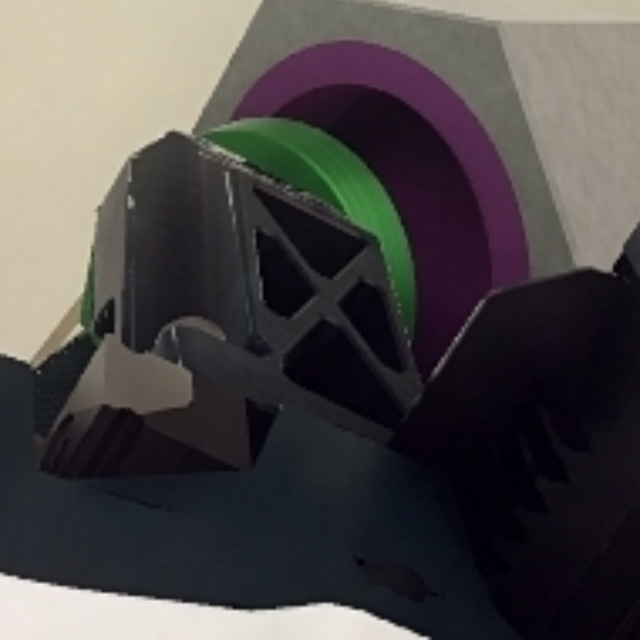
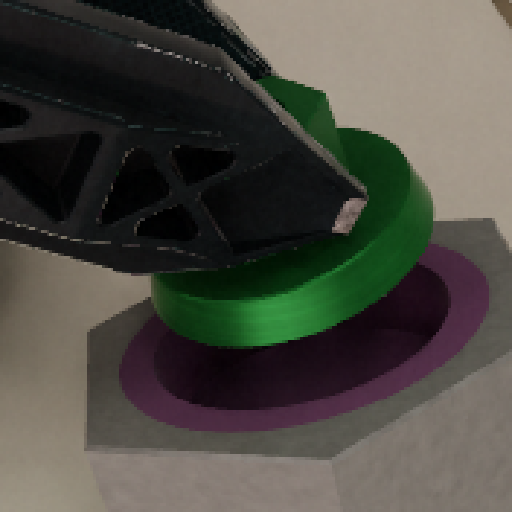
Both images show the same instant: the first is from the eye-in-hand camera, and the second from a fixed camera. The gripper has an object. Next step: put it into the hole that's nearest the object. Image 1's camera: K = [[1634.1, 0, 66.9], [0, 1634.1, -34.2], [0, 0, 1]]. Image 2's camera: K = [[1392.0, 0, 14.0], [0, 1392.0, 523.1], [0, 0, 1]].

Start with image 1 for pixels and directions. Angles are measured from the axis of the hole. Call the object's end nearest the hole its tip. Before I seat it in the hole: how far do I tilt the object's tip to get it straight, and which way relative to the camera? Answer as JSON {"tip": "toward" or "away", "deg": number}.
{"tip": "toward", "deg": 12}
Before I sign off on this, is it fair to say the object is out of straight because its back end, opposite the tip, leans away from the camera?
No
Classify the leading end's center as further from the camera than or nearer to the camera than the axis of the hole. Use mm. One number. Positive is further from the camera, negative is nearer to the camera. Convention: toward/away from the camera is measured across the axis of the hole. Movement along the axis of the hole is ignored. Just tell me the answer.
5.2
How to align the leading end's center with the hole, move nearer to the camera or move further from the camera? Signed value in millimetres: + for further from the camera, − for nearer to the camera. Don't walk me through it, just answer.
-5.2
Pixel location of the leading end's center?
(265, 290)
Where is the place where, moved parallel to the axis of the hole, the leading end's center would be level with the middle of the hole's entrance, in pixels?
(322, 283)
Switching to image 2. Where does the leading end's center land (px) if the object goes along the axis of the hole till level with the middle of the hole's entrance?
(302, 308)
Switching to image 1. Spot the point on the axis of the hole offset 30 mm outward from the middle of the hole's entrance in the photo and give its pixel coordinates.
(162, 283)
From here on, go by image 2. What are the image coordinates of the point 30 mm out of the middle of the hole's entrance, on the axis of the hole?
(249, 134)
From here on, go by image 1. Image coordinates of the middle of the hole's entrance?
(349, 260)
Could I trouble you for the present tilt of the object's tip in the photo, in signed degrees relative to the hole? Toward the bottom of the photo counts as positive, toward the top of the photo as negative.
+3°
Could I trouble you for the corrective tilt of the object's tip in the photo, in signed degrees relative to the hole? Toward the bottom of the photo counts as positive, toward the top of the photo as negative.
-3°
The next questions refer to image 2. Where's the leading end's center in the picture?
(288, 250)
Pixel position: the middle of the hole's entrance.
(296, 327)
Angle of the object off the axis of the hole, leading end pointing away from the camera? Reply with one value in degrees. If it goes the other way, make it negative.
11
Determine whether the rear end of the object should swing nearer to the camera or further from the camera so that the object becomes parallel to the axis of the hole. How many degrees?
Further, 11°
